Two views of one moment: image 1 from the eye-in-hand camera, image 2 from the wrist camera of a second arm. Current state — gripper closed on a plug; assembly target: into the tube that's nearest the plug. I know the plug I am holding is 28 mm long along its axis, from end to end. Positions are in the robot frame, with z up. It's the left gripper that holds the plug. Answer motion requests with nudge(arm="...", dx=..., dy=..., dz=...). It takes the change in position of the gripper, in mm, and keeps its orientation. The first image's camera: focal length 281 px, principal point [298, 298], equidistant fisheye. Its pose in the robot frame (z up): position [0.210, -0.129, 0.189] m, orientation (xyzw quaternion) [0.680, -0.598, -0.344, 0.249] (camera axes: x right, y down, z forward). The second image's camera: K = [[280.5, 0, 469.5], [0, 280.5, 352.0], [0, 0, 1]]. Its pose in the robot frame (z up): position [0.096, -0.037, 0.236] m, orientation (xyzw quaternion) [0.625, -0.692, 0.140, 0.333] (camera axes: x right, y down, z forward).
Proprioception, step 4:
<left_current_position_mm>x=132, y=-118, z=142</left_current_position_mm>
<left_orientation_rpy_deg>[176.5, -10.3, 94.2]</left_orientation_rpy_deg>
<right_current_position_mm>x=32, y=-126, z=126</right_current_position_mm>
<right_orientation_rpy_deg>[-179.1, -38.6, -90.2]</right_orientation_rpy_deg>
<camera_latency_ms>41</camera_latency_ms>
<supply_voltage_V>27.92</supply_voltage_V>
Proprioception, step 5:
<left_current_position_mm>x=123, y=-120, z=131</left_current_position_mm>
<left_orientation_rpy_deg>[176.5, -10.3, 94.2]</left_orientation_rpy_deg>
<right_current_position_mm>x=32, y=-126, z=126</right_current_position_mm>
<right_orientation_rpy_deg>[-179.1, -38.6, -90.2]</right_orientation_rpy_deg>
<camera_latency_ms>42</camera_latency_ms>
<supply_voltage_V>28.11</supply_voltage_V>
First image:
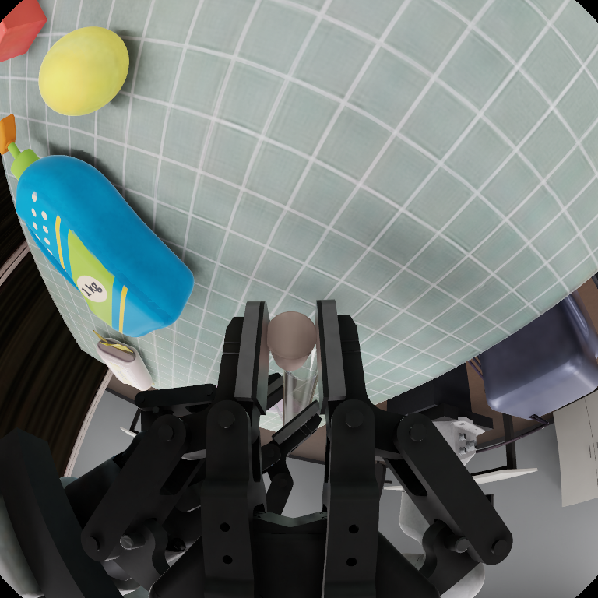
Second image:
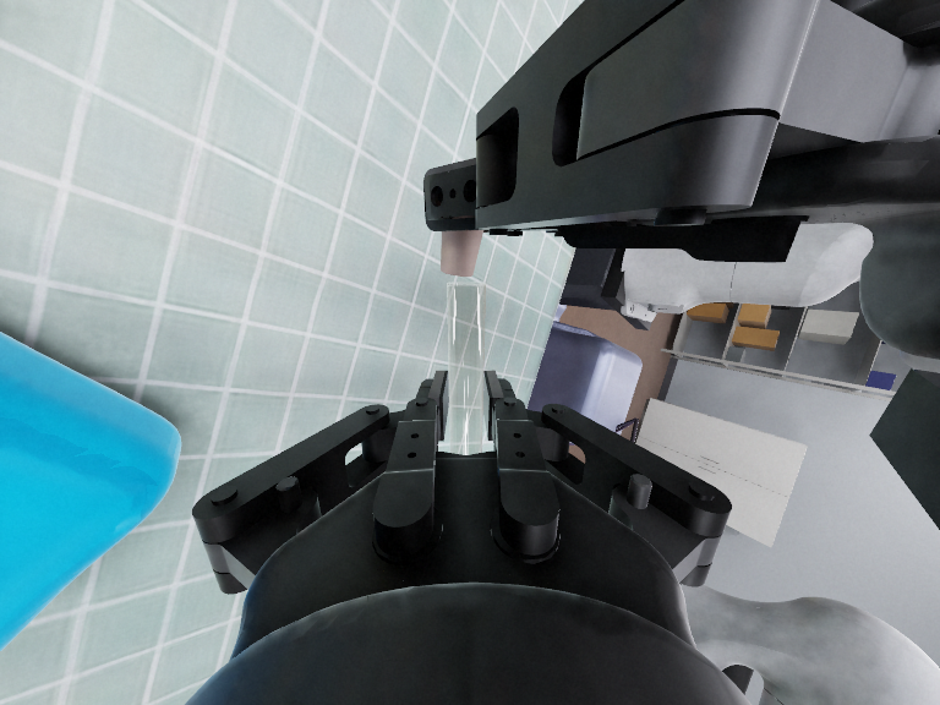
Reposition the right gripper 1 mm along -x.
nudge(arm="right", dx=-1, dy=0, dz=0)

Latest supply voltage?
28.11 V
